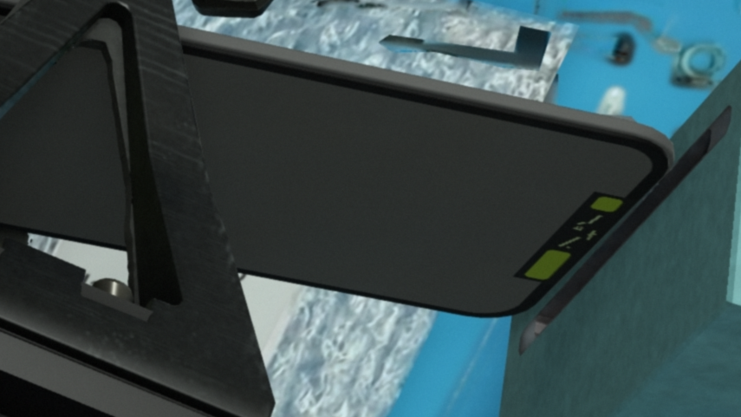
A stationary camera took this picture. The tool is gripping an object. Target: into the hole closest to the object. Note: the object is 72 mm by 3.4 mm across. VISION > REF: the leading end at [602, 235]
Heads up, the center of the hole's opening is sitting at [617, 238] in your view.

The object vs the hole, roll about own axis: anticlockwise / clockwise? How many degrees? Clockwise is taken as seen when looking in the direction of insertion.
1° clockwise
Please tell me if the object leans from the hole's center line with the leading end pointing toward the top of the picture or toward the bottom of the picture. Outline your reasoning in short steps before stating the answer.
Leading end at [602, 235]
50 mm back along its center line: [304, 175]
If it were straight, that would be at [306, 149]
The difference has a component of 25.7 px toward the bottom of the picture
At about 6.44 px/mm, that's 25.7 / 6.44 = 4.0 mm
Its tail end leans asin(4.0 / 50) = 5° that way, so its leading end points toward the top of the picture
Answer: up
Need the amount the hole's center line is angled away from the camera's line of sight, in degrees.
73
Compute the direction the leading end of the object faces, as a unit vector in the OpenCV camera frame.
[0.94, 0.19, 0.30]
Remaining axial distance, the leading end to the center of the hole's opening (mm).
2.6 mm
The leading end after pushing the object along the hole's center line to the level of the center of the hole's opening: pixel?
[617, 239]
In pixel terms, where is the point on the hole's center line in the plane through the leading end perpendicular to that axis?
[603, 234]
